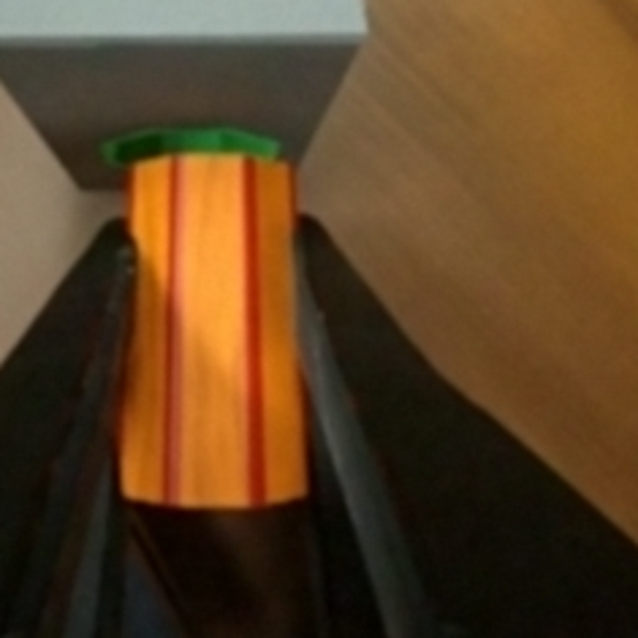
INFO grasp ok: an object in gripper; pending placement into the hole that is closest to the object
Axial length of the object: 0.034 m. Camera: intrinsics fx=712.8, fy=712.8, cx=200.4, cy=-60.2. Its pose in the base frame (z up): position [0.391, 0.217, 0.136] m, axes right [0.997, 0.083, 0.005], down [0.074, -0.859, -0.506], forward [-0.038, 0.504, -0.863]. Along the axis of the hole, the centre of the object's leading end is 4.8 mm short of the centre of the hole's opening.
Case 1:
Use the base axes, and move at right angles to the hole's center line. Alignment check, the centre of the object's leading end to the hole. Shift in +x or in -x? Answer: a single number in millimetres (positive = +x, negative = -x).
-3.0
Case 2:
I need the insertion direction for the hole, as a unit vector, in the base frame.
[-0.09, 1.00, 0.00]
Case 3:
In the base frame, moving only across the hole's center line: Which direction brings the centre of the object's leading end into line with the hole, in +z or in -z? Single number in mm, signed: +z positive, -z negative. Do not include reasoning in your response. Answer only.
-10.7
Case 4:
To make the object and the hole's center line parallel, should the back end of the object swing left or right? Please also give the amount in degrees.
right, 0.7°
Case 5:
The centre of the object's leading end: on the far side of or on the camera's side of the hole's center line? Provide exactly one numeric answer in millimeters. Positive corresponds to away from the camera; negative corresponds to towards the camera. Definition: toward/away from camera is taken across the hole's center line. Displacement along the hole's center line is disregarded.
-10.7
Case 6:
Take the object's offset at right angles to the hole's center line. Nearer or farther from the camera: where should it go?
farther
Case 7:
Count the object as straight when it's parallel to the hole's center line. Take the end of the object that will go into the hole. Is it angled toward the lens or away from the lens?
Toward the lens
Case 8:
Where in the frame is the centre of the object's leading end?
[211, 170]
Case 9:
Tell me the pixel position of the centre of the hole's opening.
[189, 153]
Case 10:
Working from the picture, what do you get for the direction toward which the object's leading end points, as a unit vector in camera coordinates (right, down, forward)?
[0.00, -0.88, 0.47]
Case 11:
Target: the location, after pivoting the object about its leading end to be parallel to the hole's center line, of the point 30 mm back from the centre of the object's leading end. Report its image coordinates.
[216, 444]
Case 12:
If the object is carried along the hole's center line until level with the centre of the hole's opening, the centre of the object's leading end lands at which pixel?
[211, 134]
